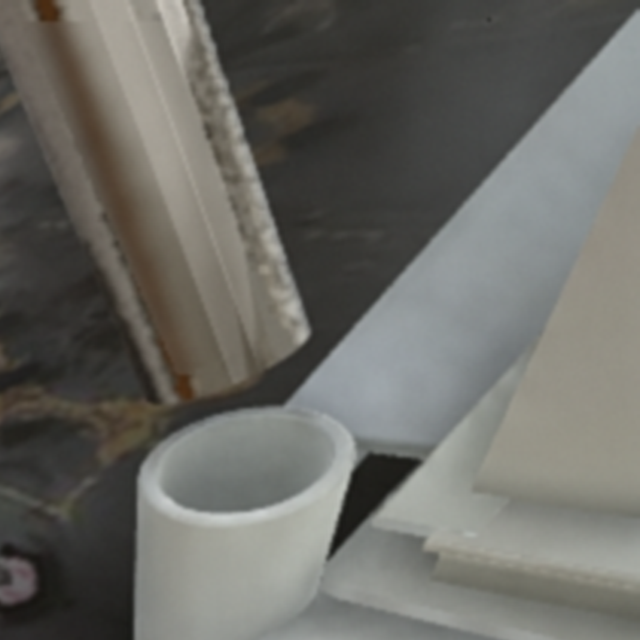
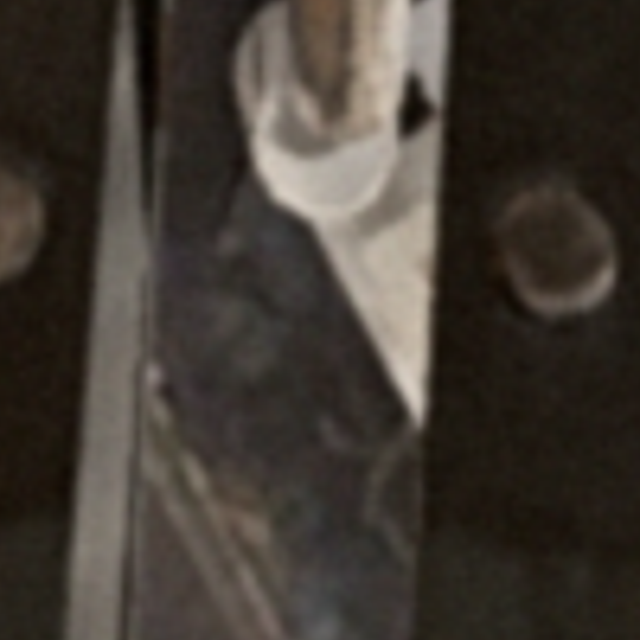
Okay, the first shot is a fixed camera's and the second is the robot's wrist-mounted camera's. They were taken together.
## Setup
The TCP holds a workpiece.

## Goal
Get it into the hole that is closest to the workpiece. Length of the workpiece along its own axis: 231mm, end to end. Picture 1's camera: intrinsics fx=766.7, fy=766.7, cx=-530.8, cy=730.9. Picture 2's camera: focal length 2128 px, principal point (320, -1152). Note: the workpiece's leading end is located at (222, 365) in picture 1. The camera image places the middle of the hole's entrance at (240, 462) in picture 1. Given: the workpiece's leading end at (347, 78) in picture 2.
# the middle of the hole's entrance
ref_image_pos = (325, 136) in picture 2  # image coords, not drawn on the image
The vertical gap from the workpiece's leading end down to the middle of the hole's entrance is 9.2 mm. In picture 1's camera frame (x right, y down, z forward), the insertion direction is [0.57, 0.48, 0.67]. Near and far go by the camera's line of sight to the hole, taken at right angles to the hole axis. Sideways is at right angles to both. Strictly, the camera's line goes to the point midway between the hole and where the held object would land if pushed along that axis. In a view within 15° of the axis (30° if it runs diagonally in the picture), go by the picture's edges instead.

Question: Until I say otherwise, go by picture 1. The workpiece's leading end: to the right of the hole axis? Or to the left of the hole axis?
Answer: left
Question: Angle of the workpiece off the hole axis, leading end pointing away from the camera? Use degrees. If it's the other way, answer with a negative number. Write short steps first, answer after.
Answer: If it were straight, the workpiece would be seen about 48° from end-on
It's seen about 69° from end-on
Its tail end leans 69 - 48 = 21° further from the camera, so its leading end points nearer to the camera
=> -21
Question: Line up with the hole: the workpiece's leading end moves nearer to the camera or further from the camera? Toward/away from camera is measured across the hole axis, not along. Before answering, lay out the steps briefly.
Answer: Leading end at (222, 365), hole at (240, 462)
Gap along the axis ≈ 9.2 mm
Pushed straight in, it lands at (216, 419)
Its miss has a component of 47.2 px further from the camera
Scale that way ≈ 5.68 px/mm
Offset = 47.2 / 5.68 = 8.3 mm
=> nearer
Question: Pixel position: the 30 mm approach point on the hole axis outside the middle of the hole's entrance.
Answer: (270, 259)
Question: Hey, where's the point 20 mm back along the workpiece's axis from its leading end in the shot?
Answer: (168, 222)
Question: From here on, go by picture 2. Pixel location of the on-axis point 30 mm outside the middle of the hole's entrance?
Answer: (346, 186)
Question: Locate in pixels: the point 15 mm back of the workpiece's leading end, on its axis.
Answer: (347, 40)
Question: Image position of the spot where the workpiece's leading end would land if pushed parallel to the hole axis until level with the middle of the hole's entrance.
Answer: (340, 66)
